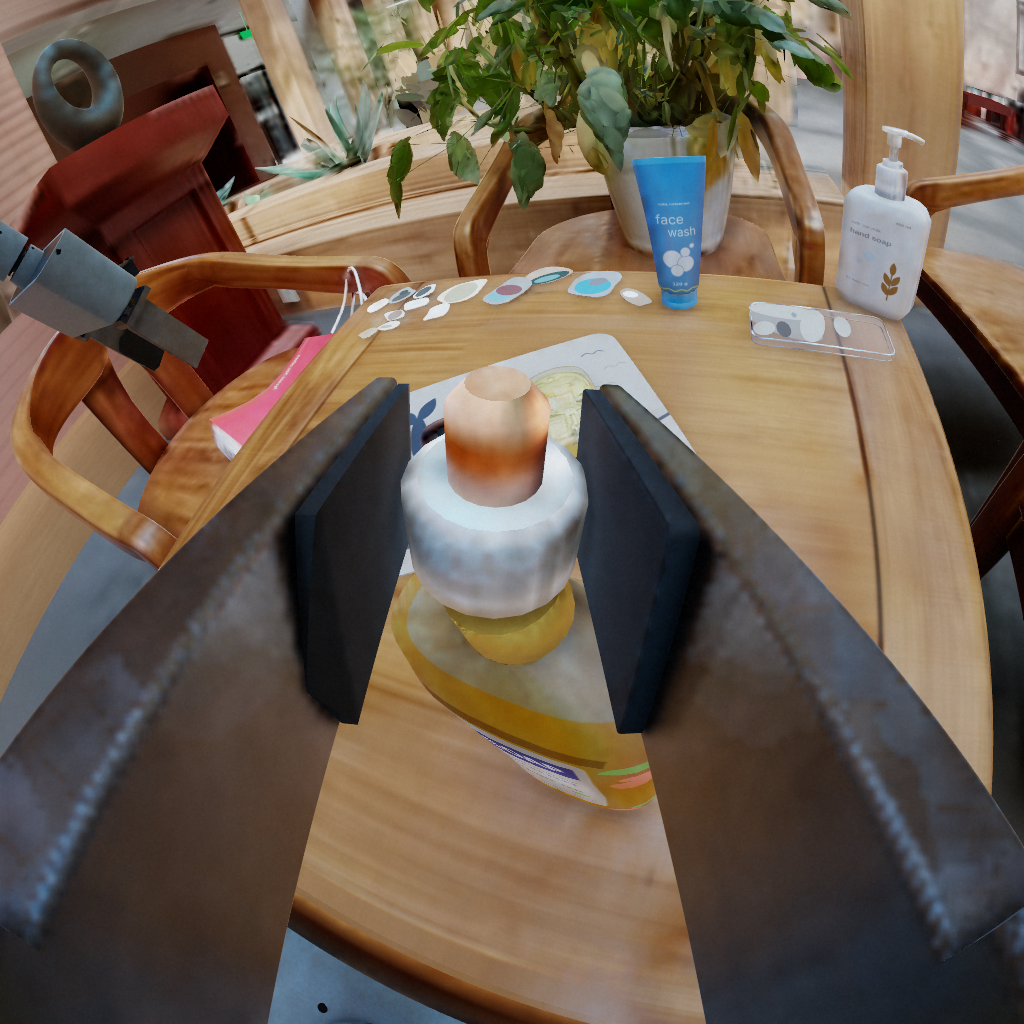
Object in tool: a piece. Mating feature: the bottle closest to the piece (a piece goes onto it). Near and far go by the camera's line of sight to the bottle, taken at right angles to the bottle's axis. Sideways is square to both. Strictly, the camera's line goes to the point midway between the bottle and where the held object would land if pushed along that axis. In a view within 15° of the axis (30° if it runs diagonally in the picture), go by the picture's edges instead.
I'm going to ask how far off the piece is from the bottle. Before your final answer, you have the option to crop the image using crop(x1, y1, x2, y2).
crop(310, 260, 730, 680)
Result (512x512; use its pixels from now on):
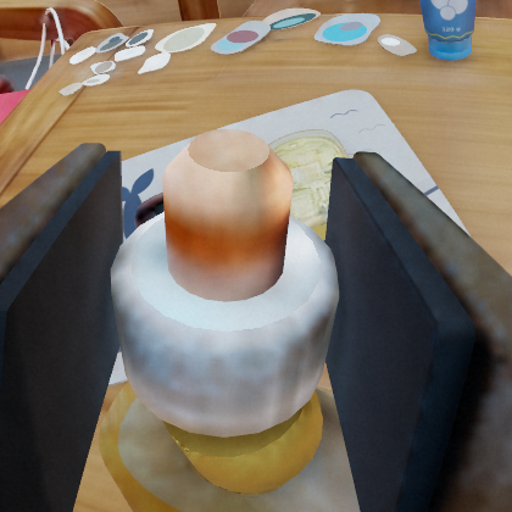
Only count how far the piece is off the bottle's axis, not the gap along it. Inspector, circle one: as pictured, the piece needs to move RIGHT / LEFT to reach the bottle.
Left
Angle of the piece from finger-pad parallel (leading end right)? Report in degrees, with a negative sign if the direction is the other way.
0
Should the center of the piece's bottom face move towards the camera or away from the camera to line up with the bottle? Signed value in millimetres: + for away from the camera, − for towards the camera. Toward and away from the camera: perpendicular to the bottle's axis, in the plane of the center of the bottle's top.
-3
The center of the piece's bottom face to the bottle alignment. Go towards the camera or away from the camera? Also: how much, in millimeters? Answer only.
3 mm towards
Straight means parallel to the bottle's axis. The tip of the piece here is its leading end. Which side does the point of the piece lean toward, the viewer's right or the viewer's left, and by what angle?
The viewer's left, 16°
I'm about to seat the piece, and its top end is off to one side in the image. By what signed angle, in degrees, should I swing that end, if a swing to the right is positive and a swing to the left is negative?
-16°
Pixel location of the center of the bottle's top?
(232, 385)
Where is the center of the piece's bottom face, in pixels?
(223, 350)
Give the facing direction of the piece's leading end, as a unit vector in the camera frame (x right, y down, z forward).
[-0.04, 0.68, 0.73]
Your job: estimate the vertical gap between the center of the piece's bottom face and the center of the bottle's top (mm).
5
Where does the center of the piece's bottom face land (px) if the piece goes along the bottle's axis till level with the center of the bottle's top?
(232, 369)
